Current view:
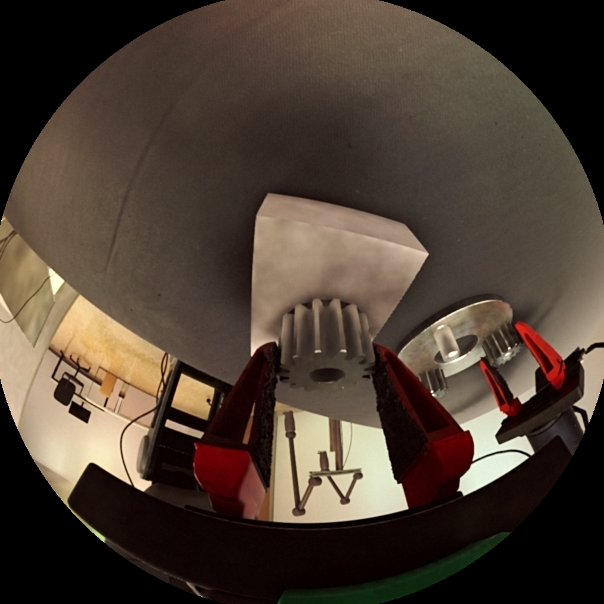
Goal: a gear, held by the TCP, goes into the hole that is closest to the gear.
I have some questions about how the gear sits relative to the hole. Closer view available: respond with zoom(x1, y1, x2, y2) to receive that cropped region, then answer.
zoom(220, 250, 390, 420)
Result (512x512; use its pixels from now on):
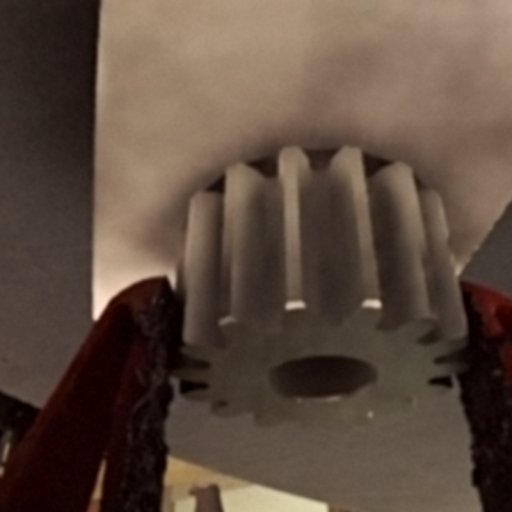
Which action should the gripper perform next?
Move the gear 4.5 mm away from the viewer. Then guide it straight in.
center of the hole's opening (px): [313, 240]
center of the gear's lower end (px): [313, 236]
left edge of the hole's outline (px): [185, 248]
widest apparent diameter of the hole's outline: 257 px
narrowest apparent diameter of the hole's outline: 159 px
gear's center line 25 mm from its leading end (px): [321, 379]
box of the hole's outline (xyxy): [184, 148, 440, 308]
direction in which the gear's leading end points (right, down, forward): [0.02, -0.72, 0.69]
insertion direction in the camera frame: [0.01, -0.71, 0.71]
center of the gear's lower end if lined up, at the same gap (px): [314, 253]
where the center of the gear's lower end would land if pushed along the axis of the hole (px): [312, 223]
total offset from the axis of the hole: 4.5 mm
